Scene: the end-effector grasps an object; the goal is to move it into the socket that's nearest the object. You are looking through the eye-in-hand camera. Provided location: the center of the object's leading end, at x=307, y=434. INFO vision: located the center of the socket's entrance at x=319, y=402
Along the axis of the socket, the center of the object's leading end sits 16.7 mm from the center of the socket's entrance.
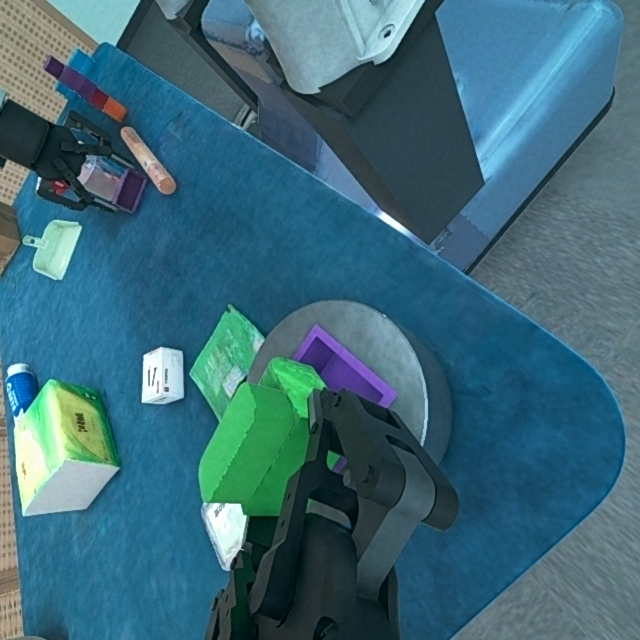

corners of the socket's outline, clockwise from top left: x=316, y=335, x=384, y=395, x=323, y=477, x=266, y=407
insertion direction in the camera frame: [0.54, 0.24, 0.81]
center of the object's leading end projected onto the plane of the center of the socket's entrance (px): x=321, y=434
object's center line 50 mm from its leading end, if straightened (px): x=251, y=437
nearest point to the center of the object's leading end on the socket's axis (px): x=305, y=401
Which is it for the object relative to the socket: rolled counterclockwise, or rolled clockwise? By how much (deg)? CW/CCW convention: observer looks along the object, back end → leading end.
counterclockwise, 1 degree
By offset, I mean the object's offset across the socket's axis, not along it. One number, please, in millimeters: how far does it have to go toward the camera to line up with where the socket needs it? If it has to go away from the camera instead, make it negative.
-2.3 mm
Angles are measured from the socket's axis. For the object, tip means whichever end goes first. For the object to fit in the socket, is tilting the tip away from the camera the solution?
Yes
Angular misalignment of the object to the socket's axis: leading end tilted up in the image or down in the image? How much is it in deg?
down, 8 degrees
